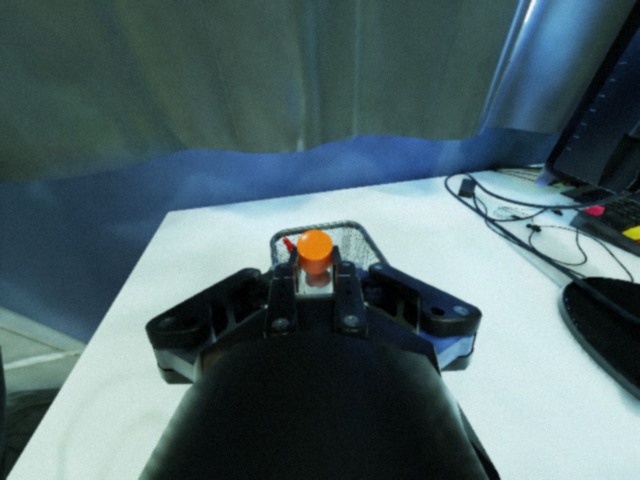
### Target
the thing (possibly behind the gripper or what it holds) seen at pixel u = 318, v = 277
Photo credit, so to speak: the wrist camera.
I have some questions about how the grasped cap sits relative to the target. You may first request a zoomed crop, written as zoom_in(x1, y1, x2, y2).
zoom_in(270, 210, 370, 310)
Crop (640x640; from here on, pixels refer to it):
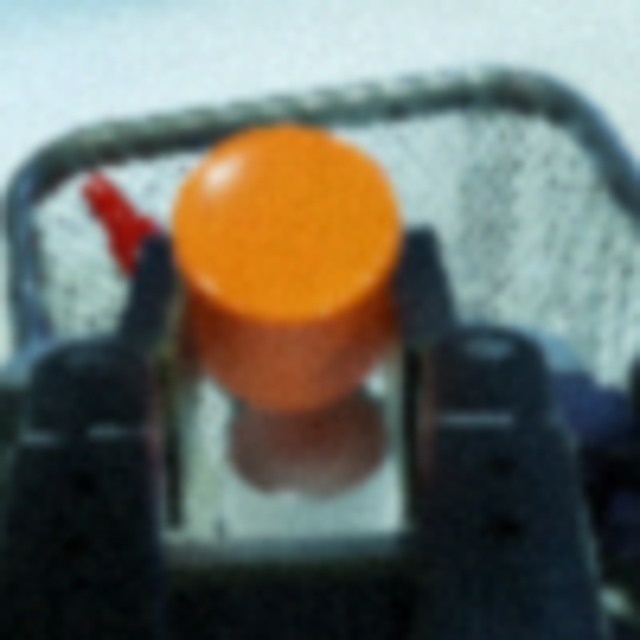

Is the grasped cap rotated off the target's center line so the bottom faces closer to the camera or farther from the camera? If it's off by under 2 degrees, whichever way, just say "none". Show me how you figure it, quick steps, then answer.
If it were straight, the grasped cap would be seen about 47° from end-on
It's seen about 26° from end-on
Its top leans 47 - 26 = 21° closer to the camera, so its bottom points farther from the camera
Answer: farther

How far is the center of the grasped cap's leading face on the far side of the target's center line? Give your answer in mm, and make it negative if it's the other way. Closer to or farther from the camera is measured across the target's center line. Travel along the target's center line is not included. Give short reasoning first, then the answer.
Bottom at (291, 315), target at (307, 431)
Gap along the axis ≈ 14.5 mm
Pushed straight on, it lands at (294, 392)
Its miss has a component of 39.2 px farther from the camera
Scale that way ≈ 5.44 px/mm
Offset = 39.2 / 5.44 = 7.2 mm
Answer: +7.2

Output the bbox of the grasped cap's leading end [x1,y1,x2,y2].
[188, 225, 394, 411]

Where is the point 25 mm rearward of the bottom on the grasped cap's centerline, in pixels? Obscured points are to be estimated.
(285, 219)

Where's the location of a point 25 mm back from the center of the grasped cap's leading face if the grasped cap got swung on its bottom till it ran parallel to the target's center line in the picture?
(284, 161)

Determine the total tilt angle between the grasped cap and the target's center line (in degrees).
21 degrees
